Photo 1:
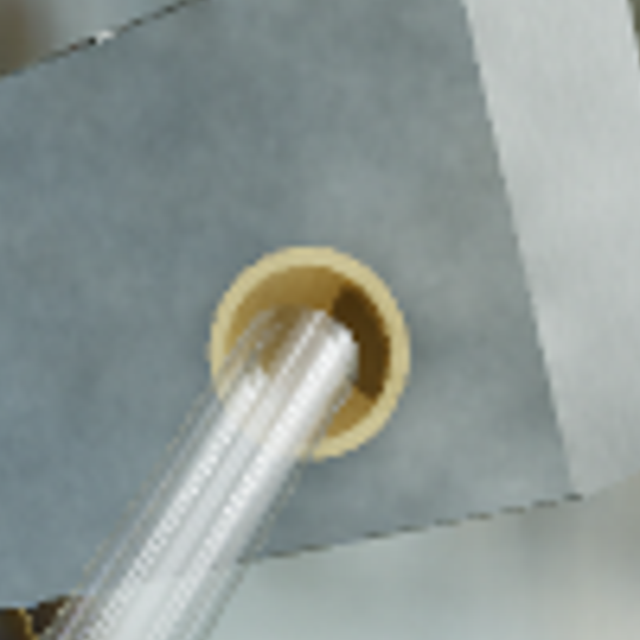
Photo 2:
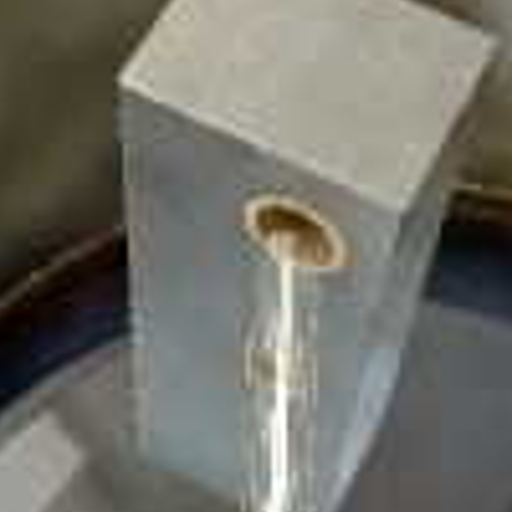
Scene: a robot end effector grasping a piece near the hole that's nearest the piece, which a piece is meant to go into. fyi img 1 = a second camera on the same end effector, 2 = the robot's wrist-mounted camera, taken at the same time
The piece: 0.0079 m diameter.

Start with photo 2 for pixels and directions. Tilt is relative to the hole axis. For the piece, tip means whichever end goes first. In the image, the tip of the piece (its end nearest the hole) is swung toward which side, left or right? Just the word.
left
